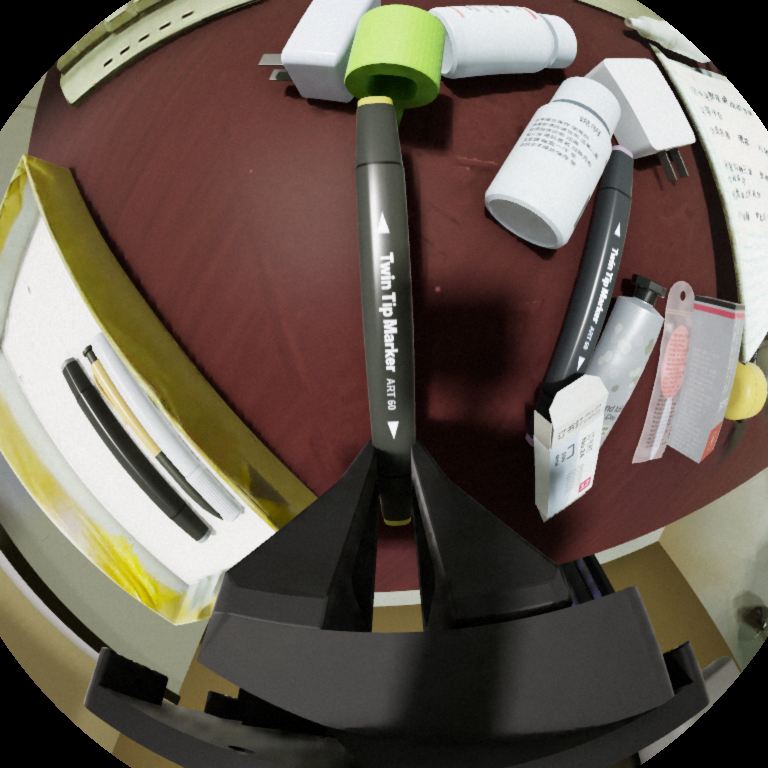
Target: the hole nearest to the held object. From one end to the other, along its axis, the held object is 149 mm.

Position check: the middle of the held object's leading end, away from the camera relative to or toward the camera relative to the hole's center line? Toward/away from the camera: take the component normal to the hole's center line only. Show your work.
Leading end at (375, 103), hole at (391, 88)
Gap along the axis ≈ 4.8 mm
Pushed straight in, it lands at (377, 92)
Its miss has a component of 6.0 px away from the camera
Scale that way ≈ 1.5 px/mm
Offset = 6.0 / 1.5 = 4.0 mm
Answer: away

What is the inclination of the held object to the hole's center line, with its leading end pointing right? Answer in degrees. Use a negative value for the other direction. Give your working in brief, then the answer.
Leading end at (375, 103)
50 mm back along its center line: (384, 247)
If it were straight, that would be at (353, 246)
The difference has a component of 30.2 px right
At about 3.35 px/mm, that's 30.2 / 3.35 = 9.0 mm
Its tail end leans asin(9.0 / 50) = 10° that way, so its leading end points left
Answer: -10

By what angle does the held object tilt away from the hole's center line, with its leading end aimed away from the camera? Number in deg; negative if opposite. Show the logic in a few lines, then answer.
If it were straight, the held object would be seen about 60° from end-on
It's seen about 58° from end-on
Its tail end leans 60 - 58 = 2° toward the camera, so its leading end points away from the camera
Answer: 2

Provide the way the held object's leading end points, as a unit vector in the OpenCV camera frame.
[-0.06, -0.95, -0.32]

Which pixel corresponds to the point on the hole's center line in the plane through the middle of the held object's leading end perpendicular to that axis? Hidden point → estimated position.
(389, 99)
